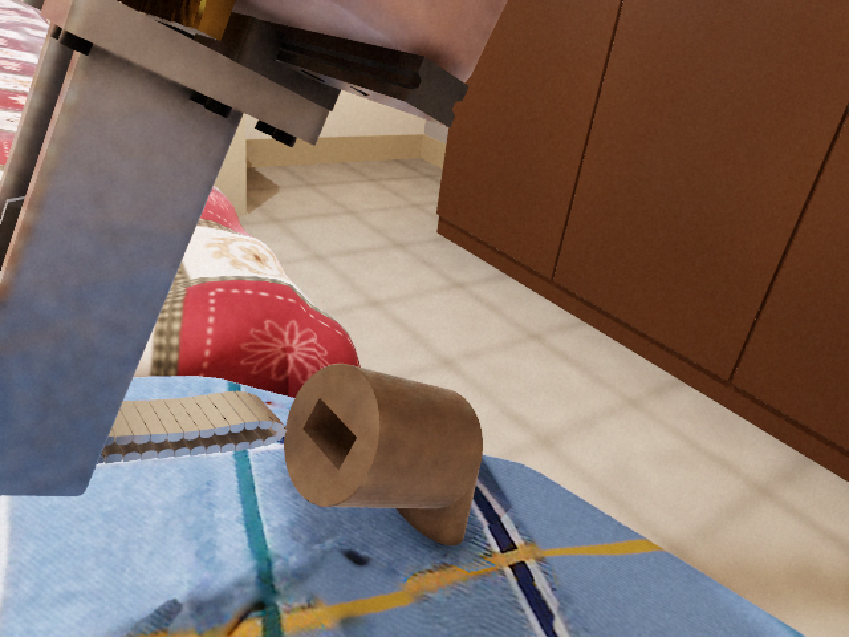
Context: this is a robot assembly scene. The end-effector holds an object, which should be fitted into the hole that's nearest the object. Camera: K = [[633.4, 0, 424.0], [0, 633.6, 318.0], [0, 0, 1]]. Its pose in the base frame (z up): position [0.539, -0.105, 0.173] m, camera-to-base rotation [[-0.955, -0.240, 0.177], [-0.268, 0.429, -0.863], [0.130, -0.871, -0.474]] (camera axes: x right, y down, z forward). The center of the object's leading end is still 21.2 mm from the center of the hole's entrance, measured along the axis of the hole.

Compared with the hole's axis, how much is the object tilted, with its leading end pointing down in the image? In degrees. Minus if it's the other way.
-11
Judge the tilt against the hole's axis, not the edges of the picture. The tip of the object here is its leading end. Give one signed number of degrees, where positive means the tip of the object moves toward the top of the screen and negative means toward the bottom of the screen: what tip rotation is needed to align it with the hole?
-11
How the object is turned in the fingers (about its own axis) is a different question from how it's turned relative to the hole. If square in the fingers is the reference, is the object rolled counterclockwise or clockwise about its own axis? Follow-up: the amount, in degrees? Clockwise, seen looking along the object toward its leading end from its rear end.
Counterclockwise, 6°
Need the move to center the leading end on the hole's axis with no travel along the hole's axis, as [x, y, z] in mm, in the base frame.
[0.1, 1.2, -1.9]
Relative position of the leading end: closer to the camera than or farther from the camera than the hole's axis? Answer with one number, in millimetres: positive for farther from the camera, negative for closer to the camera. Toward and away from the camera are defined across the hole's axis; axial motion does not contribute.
-0.4
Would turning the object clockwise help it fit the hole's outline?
Yes.
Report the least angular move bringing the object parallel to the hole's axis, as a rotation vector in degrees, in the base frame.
[11, -11, 4]
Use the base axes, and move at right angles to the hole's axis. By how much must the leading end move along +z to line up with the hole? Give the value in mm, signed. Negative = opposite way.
-1.9
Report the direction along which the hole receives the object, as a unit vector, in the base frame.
[-0.53, -0.71, -0.47]
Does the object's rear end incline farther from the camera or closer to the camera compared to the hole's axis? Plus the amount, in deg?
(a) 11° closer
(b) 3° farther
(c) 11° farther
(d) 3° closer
c
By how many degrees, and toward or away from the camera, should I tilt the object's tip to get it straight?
11 degrees, away from the camera.
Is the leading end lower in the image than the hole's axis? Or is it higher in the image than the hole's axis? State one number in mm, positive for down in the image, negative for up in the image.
-2.2
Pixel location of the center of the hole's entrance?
(328, 432)
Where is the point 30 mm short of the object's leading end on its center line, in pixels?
(156, 425)
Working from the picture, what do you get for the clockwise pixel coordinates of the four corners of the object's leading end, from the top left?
(261, 395), (288, 424), (285, 440), (258, 410)
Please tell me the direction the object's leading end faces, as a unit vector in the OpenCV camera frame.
[0.78, 0.03, 0.62]
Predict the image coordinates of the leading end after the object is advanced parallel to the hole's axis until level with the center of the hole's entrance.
(331, 425)
